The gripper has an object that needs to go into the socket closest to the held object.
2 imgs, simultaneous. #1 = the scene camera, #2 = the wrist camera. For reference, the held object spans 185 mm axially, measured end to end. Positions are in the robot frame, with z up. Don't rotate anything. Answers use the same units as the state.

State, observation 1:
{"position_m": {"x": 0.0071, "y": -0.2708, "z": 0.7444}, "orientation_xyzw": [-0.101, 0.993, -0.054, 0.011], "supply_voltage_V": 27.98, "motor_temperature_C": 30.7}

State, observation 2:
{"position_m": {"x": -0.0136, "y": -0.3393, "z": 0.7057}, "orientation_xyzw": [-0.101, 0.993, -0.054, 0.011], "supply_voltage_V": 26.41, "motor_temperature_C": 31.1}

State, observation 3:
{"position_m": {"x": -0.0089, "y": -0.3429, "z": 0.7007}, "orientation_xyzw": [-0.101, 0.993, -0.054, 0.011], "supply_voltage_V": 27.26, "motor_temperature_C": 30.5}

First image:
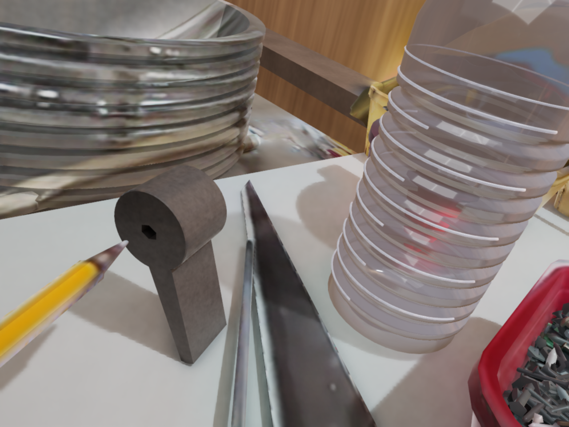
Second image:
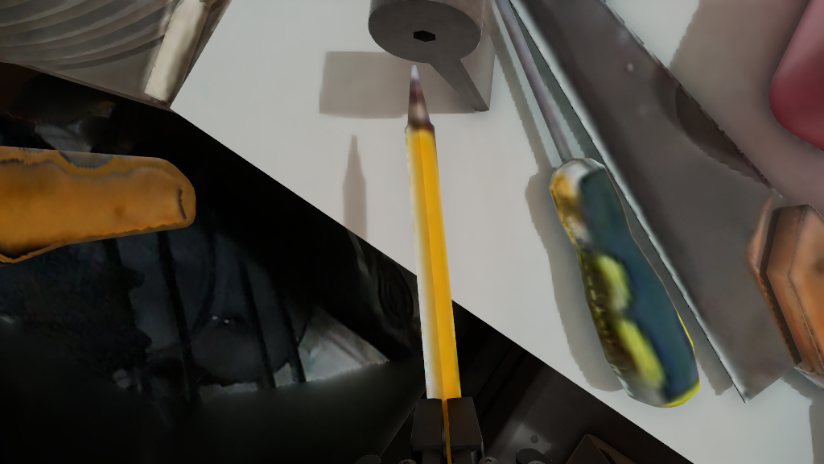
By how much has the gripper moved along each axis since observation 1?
{"x": -0.0160, "y": -0.0721, "z": -0.0437}
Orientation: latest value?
[-0.101, 0.993, -0.054, 0.011]
